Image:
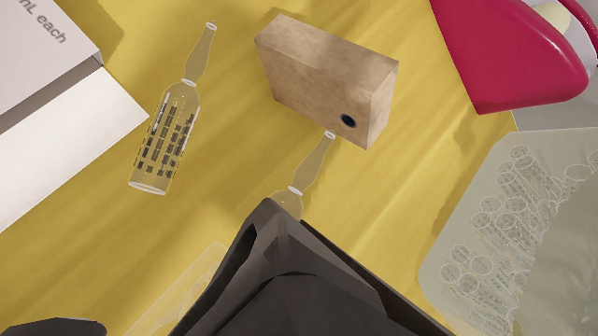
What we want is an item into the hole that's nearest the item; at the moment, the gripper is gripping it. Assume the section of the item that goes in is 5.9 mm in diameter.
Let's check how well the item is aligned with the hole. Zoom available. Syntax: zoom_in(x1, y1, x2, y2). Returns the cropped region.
zoom_in(270, 90, 370, 190)
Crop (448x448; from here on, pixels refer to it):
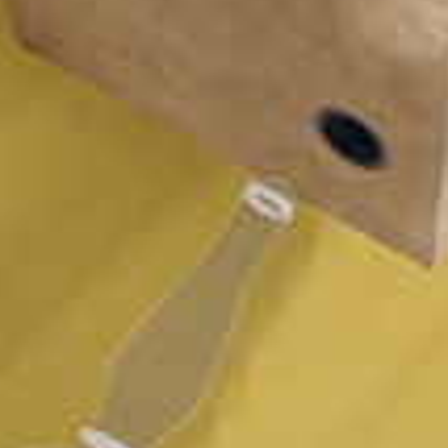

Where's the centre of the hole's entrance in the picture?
(351, 139)

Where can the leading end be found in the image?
(283, 177)

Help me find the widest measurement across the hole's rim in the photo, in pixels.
72 px

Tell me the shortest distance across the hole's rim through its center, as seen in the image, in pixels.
35 px

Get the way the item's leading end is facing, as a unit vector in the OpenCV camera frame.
[0.52, -0.83, 0.22]

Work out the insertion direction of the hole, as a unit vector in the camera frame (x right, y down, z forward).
[0.61, -0.74, 0.27]

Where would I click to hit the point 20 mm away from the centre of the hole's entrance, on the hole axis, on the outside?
(233, 284)

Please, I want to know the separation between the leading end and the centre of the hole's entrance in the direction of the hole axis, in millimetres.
8.2 mm

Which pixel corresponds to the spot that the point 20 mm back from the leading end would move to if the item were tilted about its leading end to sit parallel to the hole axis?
(160, 326)

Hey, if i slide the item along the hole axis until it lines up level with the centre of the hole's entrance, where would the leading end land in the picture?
(330, 120)

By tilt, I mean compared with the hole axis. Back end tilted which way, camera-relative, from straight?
Away from the camera.

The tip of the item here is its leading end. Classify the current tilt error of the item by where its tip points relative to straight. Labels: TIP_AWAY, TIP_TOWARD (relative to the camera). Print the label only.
TIP_TOWARD

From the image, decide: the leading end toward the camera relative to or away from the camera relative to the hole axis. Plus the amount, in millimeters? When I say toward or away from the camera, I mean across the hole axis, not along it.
Toward, 0.5 mm

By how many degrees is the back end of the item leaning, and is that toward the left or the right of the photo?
7°, toward the right.

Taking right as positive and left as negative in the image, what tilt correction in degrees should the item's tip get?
7°

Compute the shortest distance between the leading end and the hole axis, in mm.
2.9 mm
